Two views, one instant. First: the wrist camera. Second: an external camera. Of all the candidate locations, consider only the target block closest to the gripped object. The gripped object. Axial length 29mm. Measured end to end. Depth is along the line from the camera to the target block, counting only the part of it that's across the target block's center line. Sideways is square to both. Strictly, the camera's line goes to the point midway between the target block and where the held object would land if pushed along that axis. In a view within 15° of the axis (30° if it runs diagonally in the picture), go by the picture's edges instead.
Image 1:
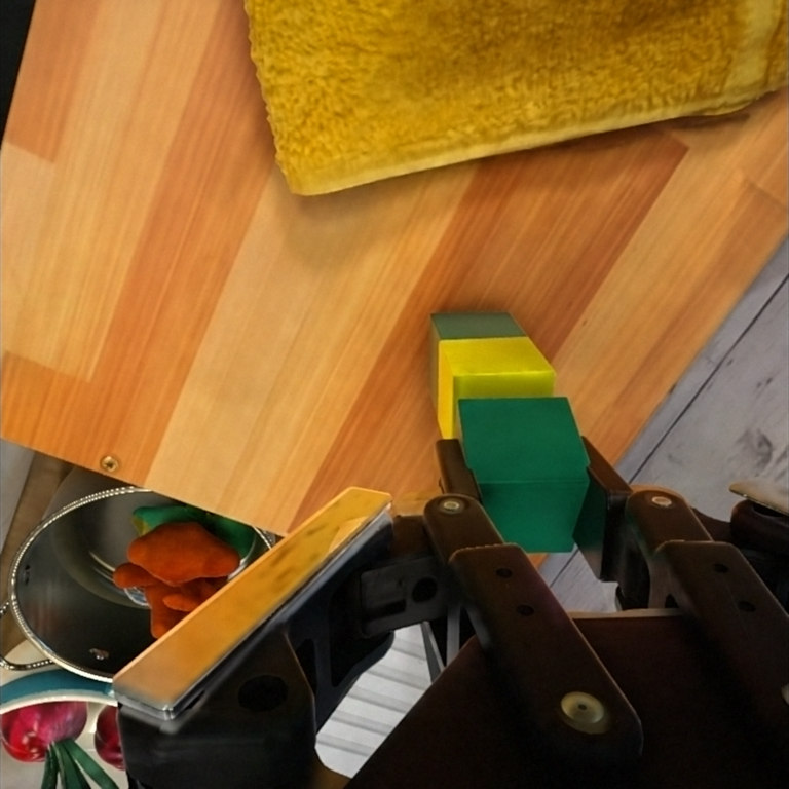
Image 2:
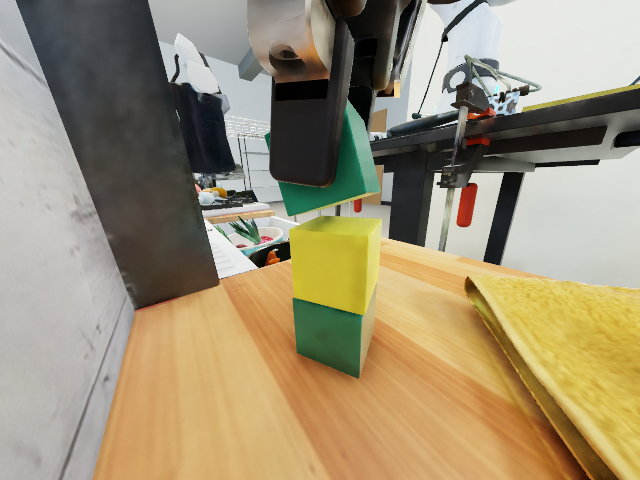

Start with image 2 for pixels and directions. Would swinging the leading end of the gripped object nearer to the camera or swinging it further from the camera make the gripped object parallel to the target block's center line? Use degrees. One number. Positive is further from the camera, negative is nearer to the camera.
9
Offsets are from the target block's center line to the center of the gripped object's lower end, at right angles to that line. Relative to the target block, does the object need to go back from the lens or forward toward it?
Forward toward the lens, 0.7 mm.
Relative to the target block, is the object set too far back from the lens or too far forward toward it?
Too far back from the lens, 0.7 mm.
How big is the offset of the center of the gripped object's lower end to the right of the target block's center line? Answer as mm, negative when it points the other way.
-0.4
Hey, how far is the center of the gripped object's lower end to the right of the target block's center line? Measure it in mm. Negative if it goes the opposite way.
-0.4
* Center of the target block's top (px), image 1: [502, 420]
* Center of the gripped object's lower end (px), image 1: [506, 434]
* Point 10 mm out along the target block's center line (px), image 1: [510, 436]
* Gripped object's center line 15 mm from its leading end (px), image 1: [515, 476]
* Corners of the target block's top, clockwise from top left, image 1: [453, 375], [556, 371], [547, 461], [450, 466]
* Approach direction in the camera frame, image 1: [-0.07, -0.42, 0.90]
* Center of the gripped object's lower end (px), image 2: [338, 203]
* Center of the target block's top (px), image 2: [339, 223]
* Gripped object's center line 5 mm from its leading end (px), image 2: [334, 191]
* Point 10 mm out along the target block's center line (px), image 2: [339, 197]
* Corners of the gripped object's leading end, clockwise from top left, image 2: [287, 217], [366, 193], [381, 192], [321, 210]
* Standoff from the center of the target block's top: 7.5 mm
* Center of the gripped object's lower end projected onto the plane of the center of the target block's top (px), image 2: [338, 222]
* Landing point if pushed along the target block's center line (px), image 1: [500, 422]
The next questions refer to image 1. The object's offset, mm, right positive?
-0.8 mm
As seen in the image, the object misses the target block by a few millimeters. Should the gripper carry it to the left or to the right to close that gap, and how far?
To the right, 0.8 mm
